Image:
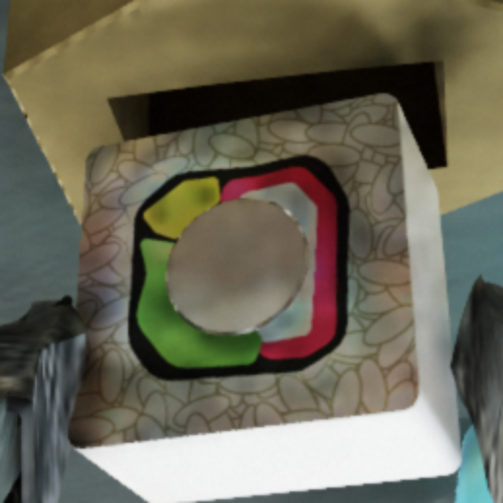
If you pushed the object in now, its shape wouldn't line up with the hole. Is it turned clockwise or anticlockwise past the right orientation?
It's turned anticlockwise past it.

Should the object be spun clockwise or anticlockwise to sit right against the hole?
clockwise

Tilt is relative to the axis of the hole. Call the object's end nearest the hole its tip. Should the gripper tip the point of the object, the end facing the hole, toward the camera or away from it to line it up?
Away from it

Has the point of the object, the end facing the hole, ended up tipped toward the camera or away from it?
Toward the camera

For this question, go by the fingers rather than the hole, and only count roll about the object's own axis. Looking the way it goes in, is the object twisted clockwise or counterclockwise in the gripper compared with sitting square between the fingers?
It's twisted counterclockwise in the gripper.

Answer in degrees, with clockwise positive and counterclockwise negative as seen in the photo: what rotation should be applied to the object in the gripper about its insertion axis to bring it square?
+21°

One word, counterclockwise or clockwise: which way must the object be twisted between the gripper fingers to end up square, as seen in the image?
clockwise

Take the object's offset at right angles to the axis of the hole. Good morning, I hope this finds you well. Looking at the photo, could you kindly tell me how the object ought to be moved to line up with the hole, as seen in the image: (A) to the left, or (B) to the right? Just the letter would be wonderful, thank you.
B
